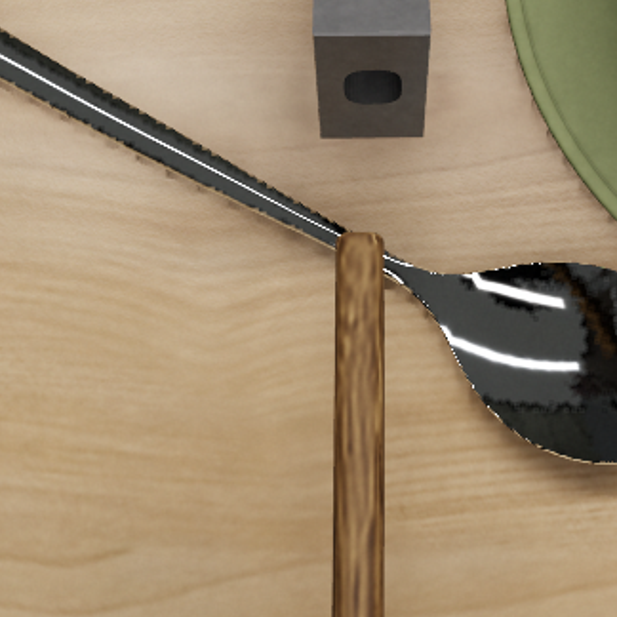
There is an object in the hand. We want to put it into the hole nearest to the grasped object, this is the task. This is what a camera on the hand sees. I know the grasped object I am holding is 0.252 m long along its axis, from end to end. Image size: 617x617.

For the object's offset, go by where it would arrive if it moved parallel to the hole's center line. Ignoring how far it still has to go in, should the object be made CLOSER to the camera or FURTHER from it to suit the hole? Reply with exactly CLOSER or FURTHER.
CLOSER

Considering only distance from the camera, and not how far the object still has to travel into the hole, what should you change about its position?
Move it closer to the camera

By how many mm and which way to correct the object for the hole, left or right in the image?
2 mm right

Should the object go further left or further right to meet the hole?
right
